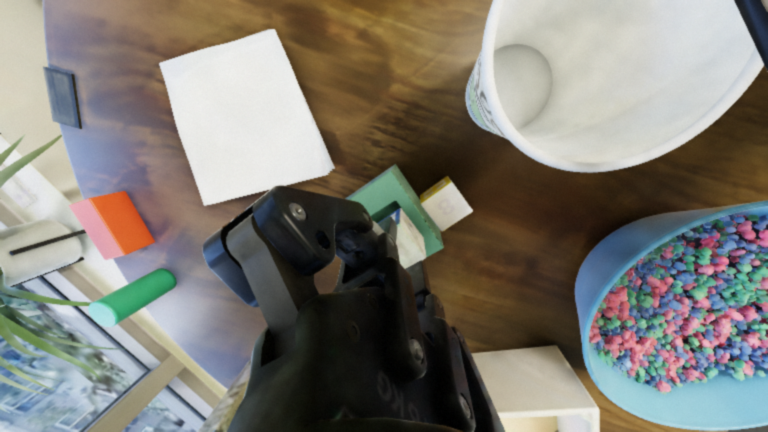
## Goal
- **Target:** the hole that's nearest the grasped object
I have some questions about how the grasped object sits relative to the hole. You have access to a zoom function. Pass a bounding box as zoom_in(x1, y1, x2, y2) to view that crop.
zoom_in(340, 170, 490, 320)
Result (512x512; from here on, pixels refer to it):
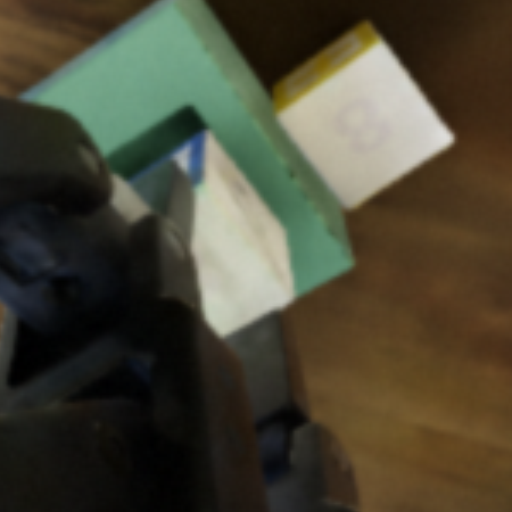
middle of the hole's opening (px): [170, 205]
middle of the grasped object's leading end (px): [192, 214]
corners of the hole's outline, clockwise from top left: [63, 182], [190, 100], [278, 228], [151, 300]
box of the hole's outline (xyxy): [63, 100, 278, 300]
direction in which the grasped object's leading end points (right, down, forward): [0.09, -0.34, 0.94]
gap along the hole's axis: 3 mm
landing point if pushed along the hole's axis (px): [193, 209]
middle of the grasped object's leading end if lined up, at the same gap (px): [168, 210]
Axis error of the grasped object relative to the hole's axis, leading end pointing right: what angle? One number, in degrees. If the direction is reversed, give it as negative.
-2.3
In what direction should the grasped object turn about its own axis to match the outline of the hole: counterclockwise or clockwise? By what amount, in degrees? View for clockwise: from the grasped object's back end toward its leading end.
clockwise, 2.0 degrees
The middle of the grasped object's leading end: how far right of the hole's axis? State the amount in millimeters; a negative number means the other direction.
5
